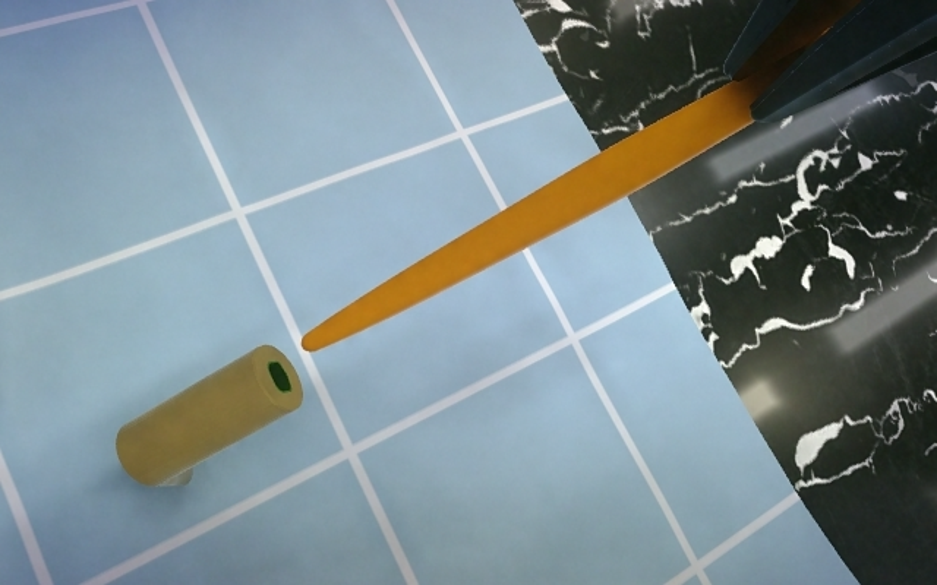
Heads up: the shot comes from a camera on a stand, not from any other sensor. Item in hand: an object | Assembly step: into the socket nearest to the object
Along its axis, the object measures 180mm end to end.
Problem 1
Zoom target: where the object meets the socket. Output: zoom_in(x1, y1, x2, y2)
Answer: zoom_in(170, 240, 400, 470)
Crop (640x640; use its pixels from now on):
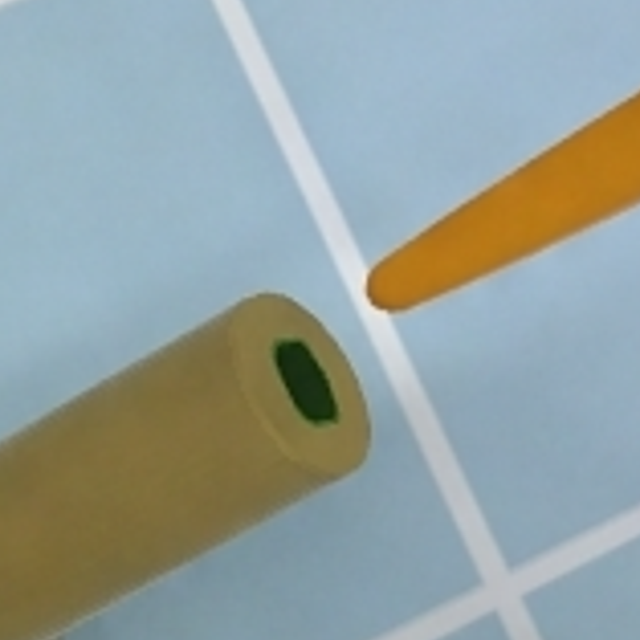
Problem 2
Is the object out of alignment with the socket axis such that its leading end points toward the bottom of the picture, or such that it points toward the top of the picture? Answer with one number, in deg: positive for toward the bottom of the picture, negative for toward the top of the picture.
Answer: -1
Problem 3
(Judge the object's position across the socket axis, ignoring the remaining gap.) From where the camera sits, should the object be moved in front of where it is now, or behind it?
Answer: behind
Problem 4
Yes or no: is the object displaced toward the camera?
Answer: Yes
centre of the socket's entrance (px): (306, 381)
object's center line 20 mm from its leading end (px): (590, 176)
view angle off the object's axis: 66°
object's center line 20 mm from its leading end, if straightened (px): (588, 174)
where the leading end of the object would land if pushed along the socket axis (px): (277, 351)
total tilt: 1°
